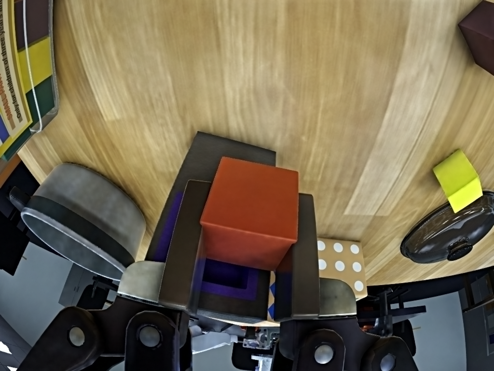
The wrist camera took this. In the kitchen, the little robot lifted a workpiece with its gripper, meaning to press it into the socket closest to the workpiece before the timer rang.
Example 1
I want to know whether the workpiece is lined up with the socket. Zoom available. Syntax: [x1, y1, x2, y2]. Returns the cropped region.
[100, 100, 370, 370]
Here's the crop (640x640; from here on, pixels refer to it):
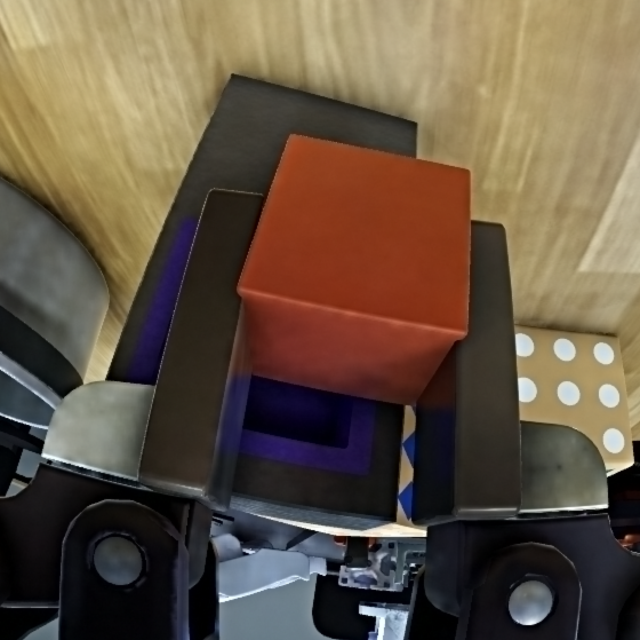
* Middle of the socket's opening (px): x=265, y=338
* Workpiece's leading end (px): x=345, y=318
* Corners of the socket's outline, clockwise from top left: x=197, y=238, x=367, y=280, x=347, y=449, x=144, y=402
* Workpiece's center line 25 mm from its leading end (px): x=368, y=221
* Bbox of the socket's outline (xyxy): [144, 238, 367, 449]
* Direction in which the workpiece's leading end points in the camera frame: [-0.11, 0.64, 0.76]
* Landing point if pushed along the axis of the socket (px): x=342, y=325
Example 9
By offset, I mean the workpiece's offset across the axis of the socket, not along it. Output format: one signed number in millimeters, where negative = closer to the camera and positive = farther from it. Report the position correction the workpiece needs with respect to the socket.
-7
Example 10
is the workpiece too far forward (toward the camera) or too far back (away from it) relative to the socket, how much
too far back, 7 mm
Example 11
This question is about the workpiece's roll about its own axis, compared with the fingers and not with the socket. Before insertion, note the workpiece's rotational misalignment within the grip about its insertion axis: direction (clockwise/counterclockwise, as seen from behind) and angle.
Clockwise, 5°
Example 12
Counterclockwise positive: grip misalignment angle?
-5°
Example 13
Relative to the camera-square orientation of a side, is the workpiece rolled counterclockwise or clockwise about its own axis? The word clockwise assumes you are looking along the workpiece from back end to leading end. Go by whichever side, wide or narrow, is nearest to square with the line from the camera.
Counterclockwise
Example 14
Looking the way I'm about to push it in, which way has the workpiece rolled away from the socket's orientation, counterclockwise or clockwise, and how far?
Clockwise, 3°.
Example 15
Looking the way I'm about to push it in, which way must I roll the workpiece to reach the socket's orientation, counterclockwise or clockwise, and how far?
Counterclockwise, 3°.
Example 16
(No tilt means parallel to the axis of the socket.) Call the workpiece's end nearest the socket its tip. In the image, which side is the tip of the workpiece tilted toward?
Right
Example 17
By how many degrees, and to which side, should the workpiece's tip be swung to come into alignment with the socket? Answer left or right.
7 degrees, left
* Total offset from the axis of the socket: 13 mm
